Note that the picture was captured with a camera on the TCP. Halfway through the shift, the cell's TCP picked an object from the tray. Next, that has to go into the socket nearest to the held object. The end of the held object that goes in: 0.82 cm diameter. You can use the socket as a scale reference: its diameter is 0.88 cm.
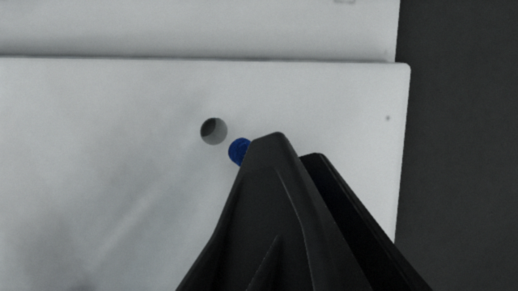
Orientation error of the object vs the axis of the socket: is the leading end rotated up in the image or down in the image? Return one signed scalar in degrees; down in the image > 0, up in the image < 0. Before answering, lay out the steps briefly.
Leading end at (239, 149)
10 mm back along its center line: (254, 160)
If it were straight, that would be at (250, 157)
The difference has a component of 2.8 px down in the image
At about 3.4 px/mm, that's 2.8 / 3.4 = 0.8 mm
Its tail end leans asin(0.8 / 10) = 5° that way, so its leading end points up in the image
Answer: -5
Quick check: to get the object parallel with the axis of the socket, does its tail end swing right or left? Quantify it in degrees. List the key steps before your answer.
Leading end at (239, 149)
10 mm back along its center line: (254, 160)
If it were straight, that would be at (250, 157)
The difference has a component of 3.8 px right
At about 3.32 px/mm, that's 3.8 / 3.32 = 1.1 mm
Its tail end leans asin(1.1 / 10) = 6° that way, so its leading end points left
Answer: left, 6 degrees
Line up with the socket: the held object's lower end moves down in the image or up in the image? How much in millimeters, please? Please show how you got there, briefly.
Leading end at (239, 149), socket at (214, 131)
Gap along the axis ≈ 14.5 mm
Pushed straight in, it lands at (225, 140)
Its miss has a component of 9.9 px down in the image
Scale that way ≈ 2.99 px/mm
Offset = 9.9 / 2.99 = 3.3 mm
Answer: up, 3.3 mm
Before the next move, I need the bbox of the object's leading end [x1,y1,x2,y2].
[227, 136, 251, 162]
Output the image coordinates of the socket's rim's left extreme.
(200, 132)
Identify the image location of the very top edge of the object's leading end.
(239, 136)
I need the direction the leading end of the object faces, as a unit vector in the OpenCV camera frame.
[-0.46, -0.28, 0.85]
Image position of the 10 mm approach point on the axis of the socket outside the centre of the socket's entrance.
(222, 137)
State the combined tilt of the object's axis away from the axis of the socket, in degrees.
8 degrees
